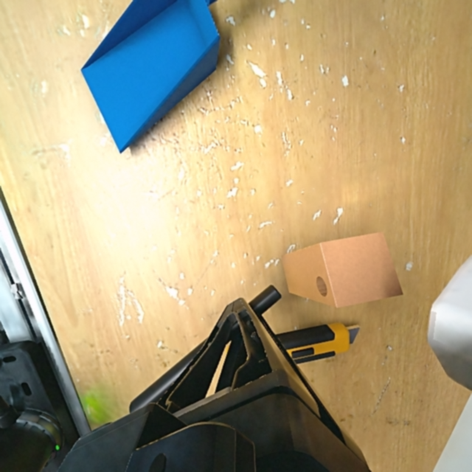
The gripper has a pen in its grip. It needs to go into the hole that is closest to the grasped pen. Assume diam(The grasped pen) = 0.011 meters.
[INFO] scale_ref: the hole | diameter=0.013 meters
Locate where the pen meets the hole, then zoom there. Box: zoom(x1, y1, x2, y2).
zoom(240, 200, 360, 320)
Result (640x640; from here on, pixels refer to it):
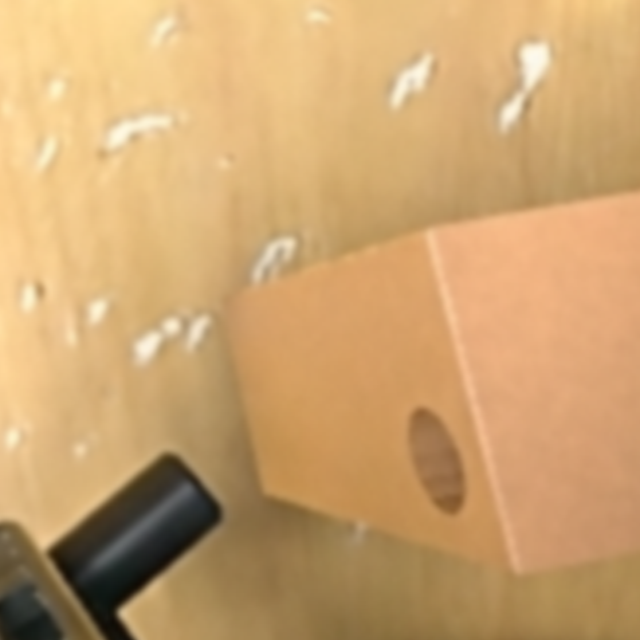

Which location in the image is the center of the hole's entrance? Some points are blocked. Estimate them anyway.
(435, 460)

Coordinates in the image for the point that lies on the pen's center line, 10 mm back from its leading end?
(136, 532)

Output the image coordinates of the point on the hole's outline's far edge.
(413, 463)

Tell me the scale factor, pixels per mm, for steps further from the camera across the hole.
3.7

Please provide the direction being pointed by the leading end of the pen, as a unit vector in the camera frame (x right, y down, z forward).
[0.77, -0.64, 0.03]

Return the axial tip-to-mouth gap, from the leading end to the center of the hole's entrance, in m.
0.0285

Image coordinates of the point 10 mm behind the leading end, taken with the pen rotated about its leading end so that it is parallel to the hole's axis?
(119, 494)

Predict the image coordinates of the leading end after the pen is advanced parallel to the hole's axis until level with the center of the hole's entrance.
(419, 437)

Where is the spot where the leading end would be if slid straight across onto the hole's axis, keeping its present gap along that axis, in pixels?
(209, 503)

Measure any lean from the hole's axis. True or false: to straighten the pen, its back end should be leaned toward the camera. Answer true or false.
true

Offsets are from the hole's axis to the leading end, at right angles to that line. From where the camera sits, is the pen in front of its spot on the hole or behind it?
behind

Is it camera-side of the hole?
No.

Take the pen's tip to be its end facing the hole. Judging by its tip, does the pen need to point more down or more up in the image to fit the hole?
down

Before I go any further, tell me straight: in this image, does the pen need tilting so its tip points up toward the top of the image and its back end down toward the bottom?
No
